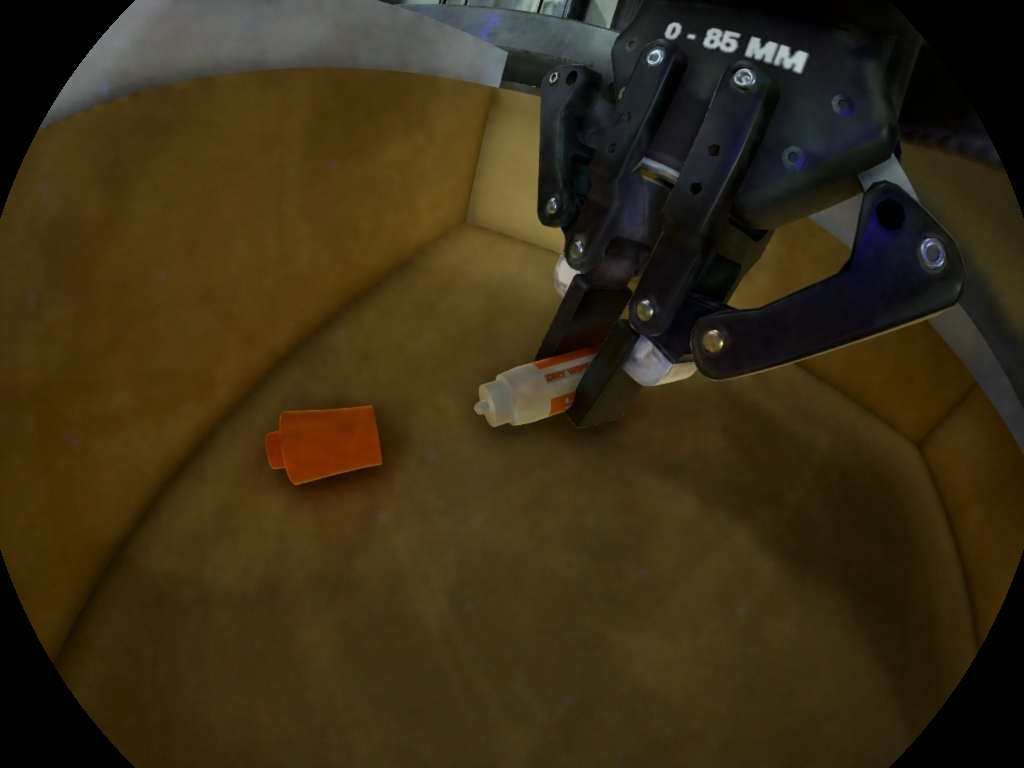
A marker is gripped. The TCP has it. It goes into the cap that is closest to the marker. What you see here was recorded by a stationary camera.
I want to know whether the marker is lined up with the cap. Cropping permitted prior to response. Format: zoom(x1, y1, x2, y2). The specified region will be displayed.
zoom(320, 230, 650, 560)
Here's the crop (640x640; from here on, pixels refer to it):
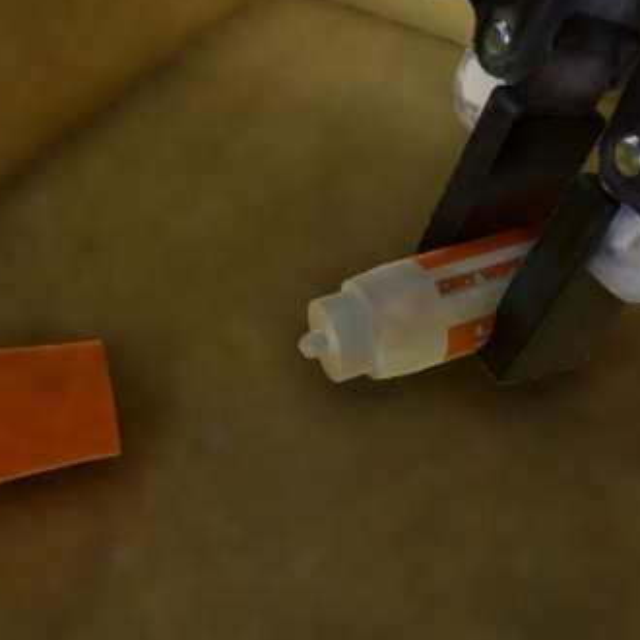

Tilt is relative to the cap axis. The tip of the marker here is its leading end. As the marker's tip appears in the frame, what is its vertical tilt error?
Tip tilted down

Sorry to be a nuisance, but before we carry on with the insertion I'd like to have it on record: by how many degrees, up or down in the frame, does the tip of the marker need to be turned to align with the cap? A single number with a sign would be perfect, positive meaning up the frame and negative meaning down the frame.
+7°

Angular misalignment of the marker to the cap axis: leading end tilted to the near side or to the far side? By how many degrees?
Far side, 5 degrees

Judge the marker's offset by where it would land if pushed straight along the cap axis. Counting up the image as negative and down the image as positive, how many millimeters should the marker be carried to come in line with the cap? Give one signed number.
+2.4 mm

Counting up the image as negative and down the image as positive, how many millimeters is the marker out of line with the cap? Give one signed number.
-2.4 mm

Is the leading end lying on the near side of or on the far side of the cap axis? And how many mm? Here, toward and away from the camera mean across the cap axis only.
Hard to tell from this view: somewhere between 2.0 mm to the near side and 14.0 mm to the far side. I'd look again from closer, or from another side.
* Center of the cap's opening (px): (108, 397)
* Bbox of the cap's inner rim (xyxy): [100, 346, 118, 448]
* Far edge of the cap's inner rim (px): (105, 397)
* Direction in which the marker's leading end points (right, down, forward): [-0.90, 0.26, -0.36]
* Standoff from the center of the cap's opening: 28.5 mm
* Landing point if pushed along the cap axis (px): (105, 380)
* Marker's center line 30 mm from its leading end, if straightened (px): (470, 320)
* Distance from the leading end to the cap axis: 2.7 mm
